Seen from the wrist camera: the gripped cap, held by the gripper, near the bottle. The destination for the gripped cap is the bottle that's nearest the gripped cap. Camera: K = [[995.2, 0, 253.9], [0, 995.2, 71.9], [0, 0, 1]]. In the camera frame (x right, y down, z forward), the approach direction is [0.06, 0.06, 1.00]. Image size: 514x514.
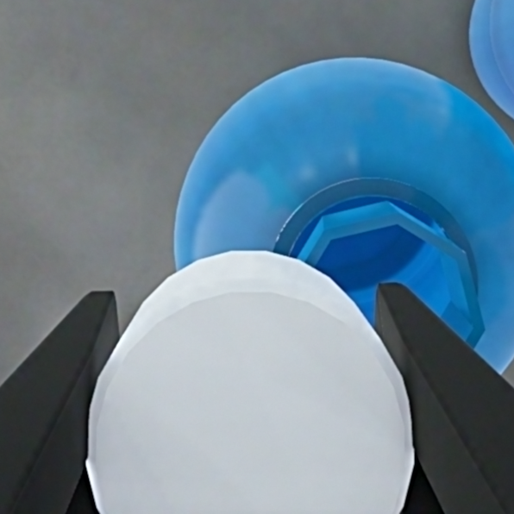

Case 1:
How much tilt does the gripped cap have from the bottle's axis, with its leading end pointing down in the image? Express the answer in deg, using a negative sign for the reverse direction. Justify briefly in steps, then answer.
Leading end at (248, 384)
20 mm back along its center line: (250, 435)
If it were straight, that would be at (234, 438)
The difference has a component of 3.1 px up in the image
At about 10.7 px/mm, that's 3.1 / 10.7 = 0.3 mm
Its rear end leans asin(0.3 / 20) = 1° that way, so its leading end points down in the image
Final answer: 1
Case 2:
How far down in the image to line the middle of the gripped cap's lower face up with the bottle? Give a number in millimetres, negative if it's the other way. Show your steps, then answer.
Leading end at (248, 384), bottle at (383, 312)
Gap along the axis ≈ 11.7 mm
Pushed straight on, it lands at (254, 361)
Its miss has a component of 50.7 px down in the image
Scale that way ≈ 8.0 px/mm
Offset = 50.7 / 8.0 = 6.3 mm
Final answer: -6.3
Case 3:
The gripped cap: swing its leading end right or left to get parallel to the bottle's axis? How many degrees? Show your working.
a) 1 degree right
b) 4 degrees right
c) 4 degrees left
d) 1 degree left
Leading end at (248, 384)
20 mm back along its center line: (250, 435)
If it were straight, that would be at (234, 438)
The difference has a component of 15.3 px right
At about 10.47 px/mm, that's 15.3 / 10.47 = 1.5 mm
Its rear end leans asin(1.5 / 20) = 4° that way, so its leading end points left
Final answer: b
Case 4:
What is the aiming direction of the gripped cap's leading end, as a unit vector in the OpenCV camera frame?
[-0.01, 0.07, 1.00]
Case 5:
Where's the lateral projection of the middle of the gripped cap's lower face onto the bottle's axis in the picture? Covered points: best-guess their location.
(390, 330)
